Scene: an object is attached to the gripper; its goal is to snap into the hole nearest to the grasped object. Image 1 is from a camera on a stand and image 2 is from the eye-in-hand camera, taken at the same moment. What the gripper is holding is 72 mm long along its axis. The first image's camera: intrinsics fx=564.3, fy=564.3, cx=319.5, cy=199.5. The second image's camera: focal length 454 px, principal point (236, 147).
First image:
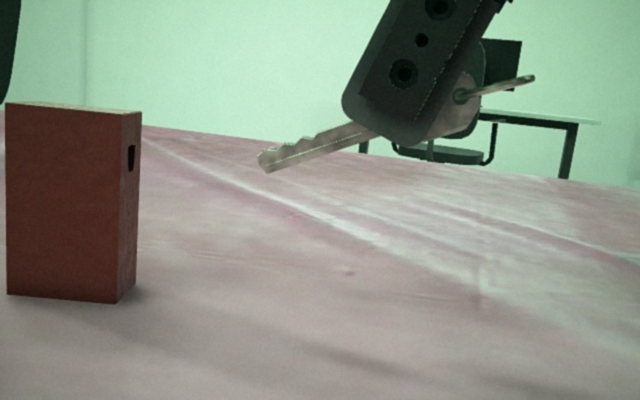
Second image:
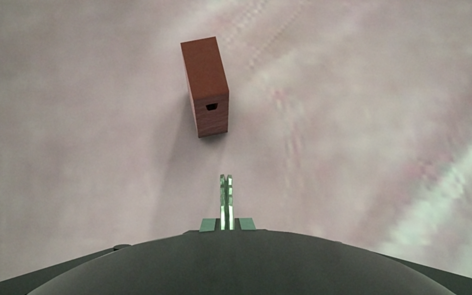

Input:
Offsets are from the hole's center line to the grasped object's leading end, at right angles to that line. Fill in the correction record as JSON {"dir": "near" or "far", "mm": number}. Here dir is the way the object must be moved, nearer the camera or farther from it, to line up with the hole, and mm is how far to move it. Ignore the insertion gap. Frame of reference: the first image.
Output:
{"dir": "far", "mm": 1.5}
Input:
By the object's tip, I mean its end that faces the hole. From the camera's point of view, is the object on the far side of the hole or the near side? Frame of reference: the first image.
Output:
The near side
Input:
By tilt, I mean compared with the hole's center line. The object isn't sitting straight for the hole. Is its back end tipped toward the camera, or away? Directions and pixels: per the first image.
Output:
Toward
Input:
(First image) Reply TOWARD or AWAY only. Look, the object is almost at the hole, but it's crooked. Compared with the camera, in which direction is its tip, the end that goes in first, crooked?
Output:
AWAY
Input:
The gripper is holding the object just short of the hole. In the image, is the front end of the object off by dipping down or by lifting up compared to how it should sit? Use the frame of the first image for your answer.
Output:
down
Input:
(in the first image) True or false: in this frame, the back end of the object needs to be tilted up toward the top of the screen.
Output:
False
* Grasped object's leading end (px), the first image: (261, 164)
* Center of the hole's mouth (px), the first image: (131, 158)
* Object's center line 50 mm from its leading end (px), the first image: (444, 101)
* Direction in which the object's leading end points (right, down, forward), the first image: [-0.92, 0.29, 0.25]
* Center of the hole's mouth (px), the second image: (212, 107)
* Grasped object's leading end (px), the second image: (226, 177)
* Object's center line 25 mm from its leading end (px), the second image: (226, 225)
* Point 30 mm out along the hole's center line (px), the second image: (226, 167)
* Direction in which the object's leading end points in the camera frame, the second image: [-0.03, -0.72, 0.69]
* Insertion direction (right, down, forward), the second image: [-0.23, -0.93, 0.30]
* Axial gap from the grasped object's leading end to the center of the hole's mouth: 34.9 mm
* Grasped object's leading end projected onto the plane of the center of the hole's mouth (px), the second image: (209, 105)
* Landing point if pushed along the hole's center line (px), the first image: (130, 151)
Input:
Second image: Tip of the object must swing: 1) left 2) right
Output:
1
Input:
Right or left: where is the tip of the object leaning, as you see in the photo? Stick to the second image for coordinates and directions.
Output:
right
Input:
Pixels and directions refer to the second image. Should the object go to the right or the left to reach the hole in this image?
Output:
The right
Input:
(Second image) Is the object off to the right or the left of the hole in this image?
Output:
The left
